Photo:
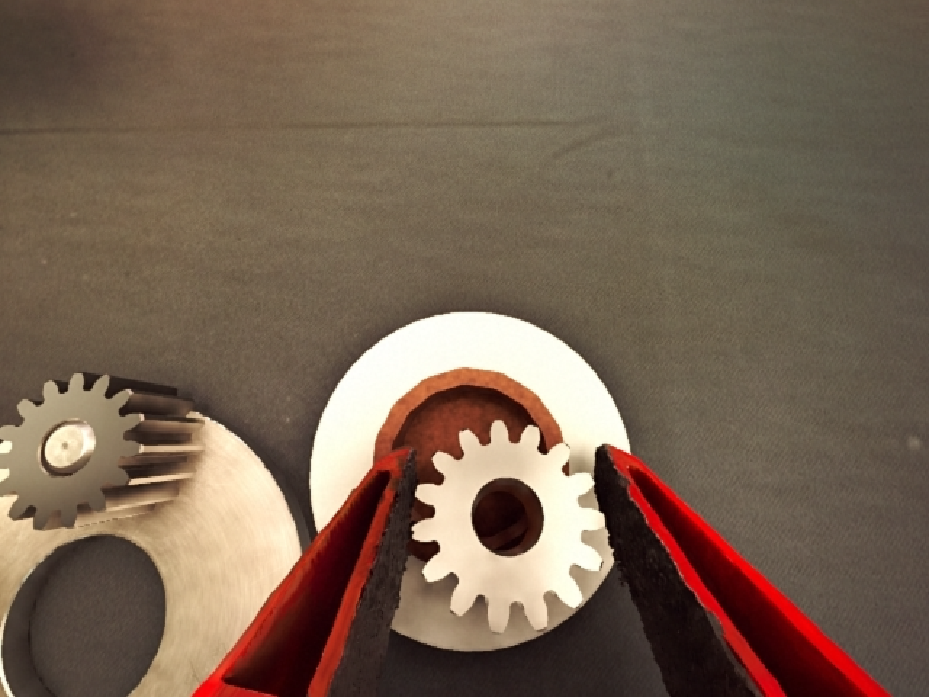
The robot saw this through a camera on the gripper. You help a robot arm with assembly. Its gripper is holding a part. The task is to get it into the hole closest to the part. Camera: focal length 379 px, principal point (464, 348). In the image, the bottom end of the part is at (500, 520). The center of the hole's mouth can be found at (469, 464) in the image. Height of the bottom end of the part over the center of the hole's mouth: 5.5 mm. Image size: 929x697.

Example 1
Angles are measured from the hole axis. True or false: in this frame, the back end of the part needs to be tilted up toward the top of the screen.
False
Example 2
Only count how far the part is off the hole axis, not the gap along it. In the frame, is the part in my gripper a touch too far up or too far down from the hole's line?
down
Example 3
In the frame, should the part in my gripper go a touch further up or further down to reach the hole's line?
up
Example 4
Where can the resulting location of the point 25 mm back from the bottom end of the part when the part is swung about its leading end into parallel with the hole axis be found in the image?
(507, 543)
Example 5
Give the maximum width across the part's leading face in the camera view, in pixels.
169 px
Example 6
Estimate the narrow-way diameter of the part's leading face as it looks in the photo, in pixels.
152 px
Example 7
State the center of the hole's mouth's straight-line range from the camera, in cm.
11.9 cm
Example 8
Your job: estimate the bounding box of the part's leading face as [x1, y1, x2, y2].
[424, 443, 578, 612]
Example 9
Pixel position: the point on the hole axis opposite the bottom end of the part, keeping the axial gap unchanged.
(469, 465)
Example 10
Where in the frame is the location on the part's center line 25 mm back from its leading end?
(507, 515)
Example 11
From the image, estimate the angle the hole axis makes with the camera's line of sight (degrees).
3°
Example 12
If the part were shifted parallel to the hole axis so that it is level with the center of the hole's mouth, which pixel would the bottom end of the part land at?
(499, 516)
